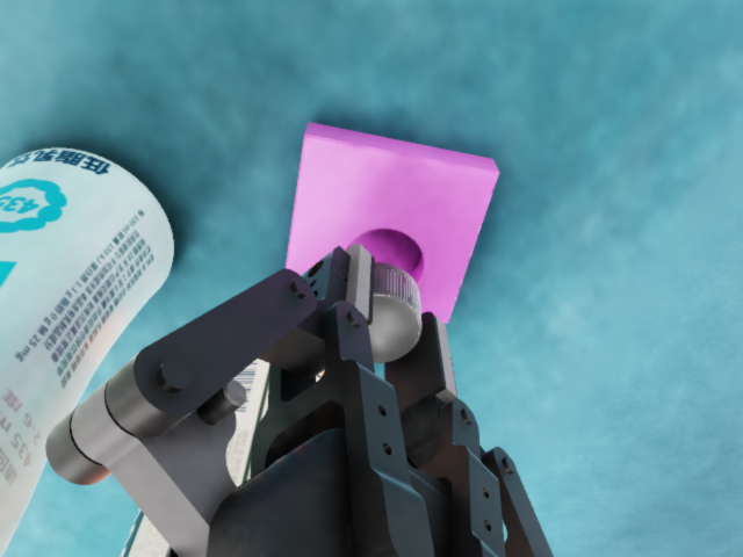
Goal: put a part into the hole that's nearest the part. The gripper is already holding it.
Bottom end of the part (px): (376, 298)
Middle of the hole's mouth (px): (383, 264)
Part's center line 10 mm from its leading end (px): (375, 316)
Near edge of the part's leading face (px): (375, 261)
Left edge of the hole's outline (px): (342, 265)
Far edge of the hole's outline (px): (383, 298)
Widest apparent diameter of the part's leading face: 88 px
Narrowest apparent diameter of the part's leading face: 70 px
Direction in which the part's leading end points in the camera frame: [0.03, -0.57, 0.82]
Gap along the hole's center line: 26.1 mm
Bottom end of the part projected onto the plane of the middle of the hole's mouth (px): (376, 259)

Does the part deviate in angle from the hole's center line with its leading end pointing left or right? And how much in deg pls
2° right

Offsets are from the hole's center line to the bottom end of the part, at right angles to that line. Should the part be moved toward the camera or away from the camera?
away from the camera

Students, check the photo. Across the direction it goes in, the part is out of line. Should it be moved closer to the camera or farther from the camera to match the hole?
Farther

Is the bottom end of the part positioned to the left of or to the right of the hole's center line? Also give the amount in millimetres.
2.7 mm left

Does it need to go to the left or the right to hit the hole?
right

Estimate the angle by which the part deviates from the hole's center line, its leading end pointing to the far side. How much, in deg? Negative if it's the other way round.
-2
